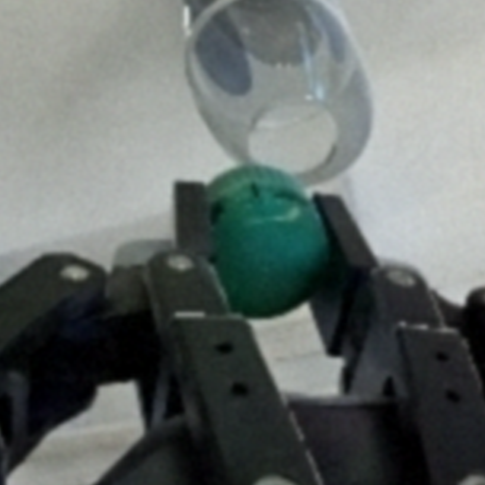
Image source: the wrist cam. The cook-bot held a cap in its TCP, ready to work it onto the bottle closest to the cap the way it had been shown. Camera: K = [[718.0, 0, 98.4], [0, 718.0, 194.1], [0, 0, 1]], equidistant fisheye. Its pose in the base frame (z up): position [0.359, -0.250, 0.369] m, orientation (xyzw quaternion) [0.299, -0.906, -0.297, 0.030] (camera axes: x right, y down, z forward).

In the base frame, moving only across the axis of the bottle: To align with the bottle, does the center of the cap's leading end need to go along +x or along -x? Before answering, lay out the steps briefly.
Move right ≈ 13.2 mm, along [-0.65, -0.76, 0.00]
Move to the far side ≈ -5.0 mm, along [-0.76, 0.65, 0.00]
x: 13.2 × -0.65 + -5.0 × -0.76 = -4.8 mm
Answer: -x

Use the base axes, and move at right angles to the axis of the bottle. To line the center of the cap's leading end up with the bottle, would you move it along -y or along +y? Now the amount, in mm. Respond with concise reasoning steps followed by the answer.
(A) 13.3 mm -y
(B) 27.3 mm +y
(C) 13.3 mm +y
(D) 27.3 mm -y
Move right ≈ 13.2 mm, along [-0.65, -0.76, 0.00]
Move to the far side ≈ -5.0 mm, along [-0.76, 0.65, 0.00]
y: 13.2 × -0.76 + -5.0 × 0.65 = -13.3 mm
Answer: A

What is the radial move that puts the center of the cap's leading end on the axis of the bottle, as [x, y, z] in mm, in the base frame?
[-4.9, -13.3, 0.0]

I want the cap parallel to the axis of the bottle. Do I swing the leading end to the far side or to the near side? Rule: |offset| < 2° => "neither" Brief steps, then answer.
If it were straight, the cap would be seen about 36° from end-on
It's seen about 25° from end-on
Its back end leans 36 - 25 = 11° to the near side, so its leading end points to the far side
Answer: Near side

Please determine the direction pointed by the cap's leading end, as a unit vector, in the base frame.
[-0.07, 0.21, -0.97]

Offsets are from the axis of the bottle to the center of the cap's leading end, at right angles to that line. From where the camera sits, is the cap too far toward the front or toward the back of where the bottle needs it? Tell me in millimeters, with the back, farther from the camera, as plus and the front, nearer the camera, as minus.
+5.0 mm

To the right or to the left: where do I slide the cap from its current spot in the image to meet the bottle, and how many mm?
To the right, 13.2 mm

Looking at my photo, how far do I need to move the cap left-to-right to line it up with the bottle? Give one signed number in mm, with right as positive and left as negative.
+13.2 mm

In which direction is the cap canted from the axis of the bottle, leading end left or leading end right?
Left

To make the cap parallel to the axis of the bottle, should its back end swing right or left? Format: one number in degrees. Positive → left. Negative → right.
7

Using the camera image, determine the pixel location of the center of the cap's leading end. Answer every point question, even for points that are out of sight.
[251, 223]

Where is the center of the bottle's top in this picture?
[292, 136]

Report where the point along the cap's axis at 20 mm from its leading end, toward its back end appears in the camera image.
[264, 261]

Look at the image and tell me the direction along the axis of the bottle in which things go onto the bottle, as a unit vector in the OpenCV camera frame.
[0.12, -0.56, 0.82]

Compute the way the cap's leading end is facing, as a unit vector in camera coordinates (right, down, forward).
[0.06, -0.37, 0.93]

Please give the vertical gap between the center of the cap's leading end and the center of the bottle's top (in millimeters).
29.1 mm

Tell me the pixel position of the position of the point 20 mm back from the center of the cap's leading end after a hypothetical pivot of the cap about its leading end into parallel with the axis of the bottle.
[256, 278]

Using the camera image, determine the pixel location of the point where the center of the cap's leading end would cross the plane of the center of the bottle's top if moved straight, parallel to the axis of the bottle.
[245, 159]
